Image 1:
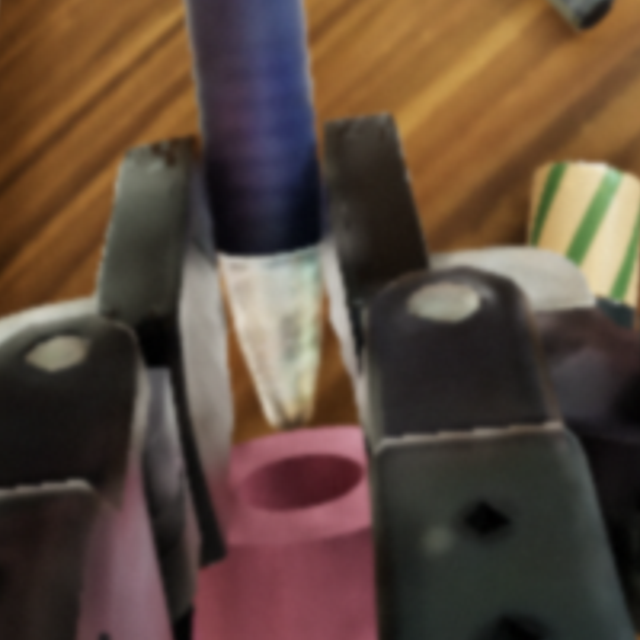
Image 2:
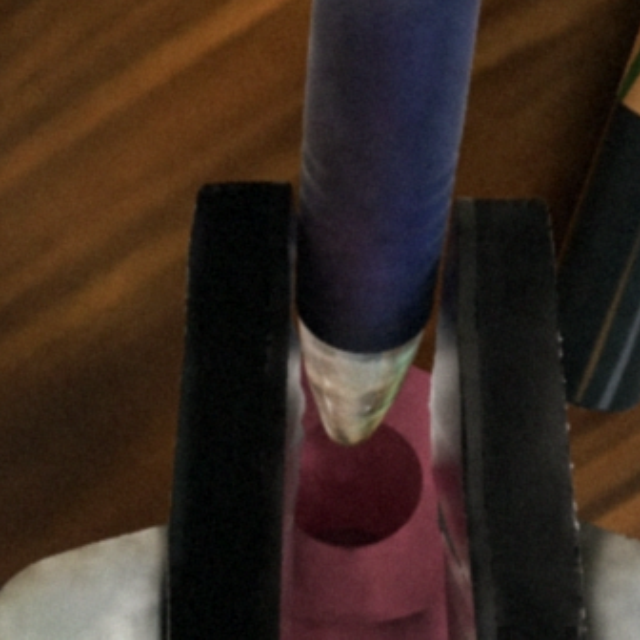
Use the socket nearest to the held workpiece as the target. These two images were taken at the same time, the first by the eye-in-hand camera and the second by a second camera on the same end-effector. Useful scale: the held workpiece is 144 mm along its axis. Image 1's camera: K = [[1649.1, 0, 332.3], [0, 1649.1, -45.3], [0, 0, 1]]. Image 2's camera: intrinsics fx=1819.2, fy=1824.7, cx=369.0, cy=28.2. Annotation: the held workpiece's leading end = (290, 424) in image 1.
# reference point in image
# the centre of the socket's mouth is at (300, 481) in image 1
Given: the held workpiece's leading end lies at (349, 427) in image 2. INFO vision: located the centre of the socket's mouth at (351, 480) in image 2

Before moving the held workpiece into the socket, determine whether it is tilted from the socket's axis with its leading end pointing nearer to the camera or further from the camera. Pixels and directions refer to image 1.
Further
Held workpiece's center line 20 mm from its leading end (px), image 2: (364, 285)
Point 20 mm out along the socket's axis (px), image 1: (273, 278)
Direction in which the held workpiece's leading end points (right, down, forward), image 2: [-0.07, 0.70, 0.72]
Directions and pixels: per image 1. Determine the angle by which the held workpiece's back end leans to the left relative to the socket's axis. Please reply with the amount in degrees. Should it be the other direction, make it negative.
-1
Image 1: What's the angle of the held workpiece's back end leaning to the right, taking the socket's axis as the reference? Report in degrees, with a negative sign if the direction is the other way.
1
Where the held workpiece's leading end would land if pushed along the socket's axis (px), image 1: (297, 474)
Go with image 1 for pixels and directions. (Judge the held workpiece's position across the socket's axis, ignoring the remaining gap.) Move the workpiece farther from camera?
No
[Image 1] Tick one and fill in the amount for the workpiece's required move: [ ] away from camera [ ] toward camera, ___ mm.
Toward camera, 1.7 mm
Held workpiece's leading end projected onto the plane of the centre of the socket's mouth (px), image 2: (347, 463)
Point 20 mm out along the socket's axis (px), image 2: (359, 327)
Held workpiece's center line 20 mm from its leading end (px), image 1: (268, 226)
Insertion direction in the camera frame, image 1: [0.13, 0.99, 0.08]
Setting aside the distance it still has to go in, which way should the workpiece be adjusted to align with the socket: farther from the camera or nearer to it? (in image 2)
Nearer
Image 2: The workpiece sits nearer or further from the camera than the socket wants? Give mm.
Further, 1.6 mm.
